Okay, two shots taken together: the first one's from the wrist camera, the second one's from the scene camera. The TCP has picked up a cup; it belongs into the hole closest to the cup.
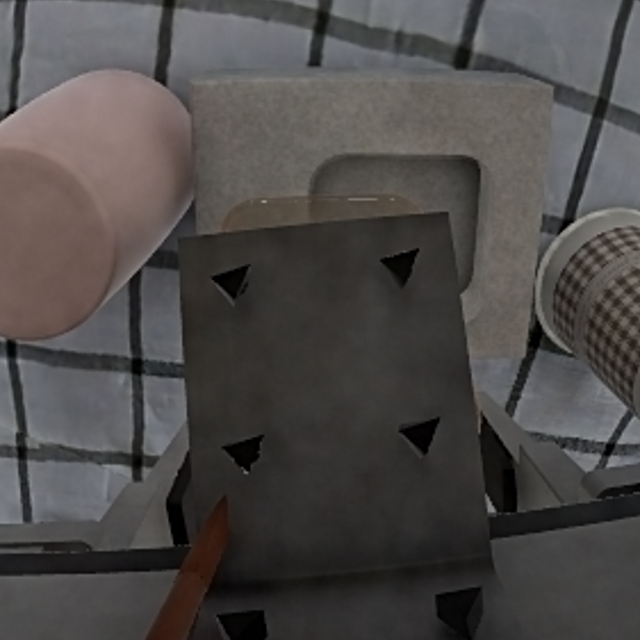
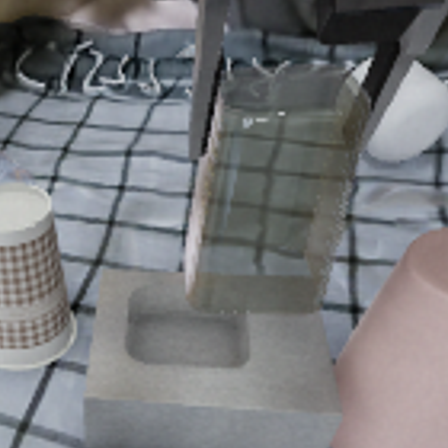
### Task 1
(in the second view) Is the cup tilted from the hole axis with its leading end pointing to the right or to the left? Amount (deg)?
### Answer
right, 2°
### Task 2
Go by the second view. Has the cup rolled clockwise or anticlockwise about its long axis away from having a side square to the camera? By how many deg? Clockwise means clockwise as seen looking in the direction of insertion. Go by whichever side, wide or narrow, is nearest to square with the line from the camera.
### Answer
anticlockwise, 12°
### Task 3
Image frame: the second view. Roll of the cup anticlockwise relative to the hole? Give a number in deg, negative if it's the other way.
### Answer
1
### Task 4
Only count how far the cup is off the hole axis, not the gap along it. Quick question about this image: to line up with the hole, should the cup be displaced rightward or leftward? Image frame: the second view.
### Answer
It should be displaced leftward.
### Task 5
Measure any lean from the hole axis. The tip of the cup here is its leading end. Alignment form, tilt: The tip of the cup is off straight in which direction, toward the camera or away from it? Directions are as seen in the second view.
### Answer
The tip is off straight by 5° toward the camera.
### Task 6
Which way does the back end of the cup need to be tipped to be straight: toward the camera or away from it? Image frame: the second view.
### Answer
The back end needs to be tipped toward the camera.
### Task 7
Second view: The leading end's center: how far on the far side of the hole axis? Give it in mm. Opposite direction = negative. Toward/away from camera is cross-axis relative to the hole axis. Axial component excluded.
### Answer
9.4
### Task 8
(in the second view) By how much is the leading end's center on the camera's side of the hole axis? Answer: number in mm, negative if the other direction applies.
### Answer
-9.4
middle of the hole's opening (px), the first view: (401, 244)
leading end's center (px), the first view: (324, 289)
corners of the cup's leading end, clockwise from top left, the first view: (214, 199), (429, 191), (420, 368), (233, 377)
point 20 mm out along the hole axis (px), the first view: (408, 263)
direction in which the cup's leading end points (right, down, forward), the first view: [-0.08, -0.54, 0.84]
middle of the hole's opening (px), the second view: (186, 323)
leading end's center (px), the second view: (248, 278)
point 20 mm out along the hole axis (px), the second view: (191, 295)
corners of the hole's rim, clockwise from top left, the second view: (130, 284), (244, 288), (252, 370), (123, 362)
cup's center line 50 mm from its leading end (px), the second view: (267, 184)
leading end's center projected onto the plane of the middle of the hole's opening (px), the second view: (238, 320)
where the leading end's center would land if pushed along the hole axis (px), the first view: (322, 258)
